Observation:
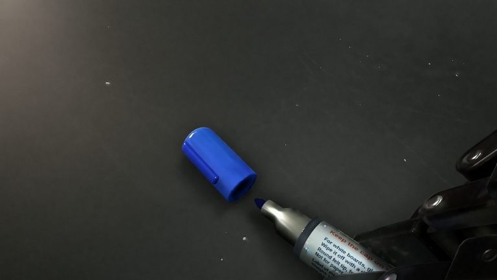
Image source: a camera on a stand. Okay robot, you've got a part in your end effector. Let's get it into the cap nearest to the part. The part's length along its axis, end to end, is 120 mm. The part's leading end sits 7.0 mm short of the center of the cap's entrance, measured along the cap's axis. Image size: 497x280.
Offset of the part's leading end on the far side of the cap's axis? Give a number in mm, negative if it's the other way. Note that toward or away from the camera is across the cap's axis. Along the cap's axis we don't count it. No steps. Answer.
2.2
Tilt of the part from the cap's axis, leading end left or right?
left
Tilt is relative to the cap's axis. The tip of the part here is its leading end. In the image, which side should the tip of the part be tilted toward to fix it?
Right
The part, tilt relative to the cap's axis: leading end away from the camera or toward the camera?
away
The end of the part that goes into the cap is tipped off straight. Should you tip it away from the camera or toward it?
toward
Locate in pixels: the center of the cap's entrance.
(242, 188)
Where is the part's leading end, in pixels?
(254, 199)
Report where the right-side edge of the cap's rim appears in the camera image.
(253, 177)
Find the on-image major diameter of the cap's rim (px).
30 px
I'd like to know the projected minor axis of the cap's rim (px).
9 px
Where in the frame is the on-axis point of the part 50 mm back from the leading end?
(357, 271)
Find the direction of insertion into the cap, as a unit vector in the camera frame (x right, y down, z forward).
[-0.67, -0.63, 0.40]
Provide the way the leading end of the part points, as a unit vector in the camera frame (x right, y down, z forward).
[-0.74, -0.43, 0.52]
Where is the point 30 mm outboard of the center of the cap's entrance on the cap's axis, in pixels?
(291, 238)
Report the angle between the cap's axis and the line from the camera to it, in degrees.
72 degrees
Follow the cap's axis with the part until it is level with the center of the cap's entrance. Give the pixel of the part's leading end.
(244, 188)
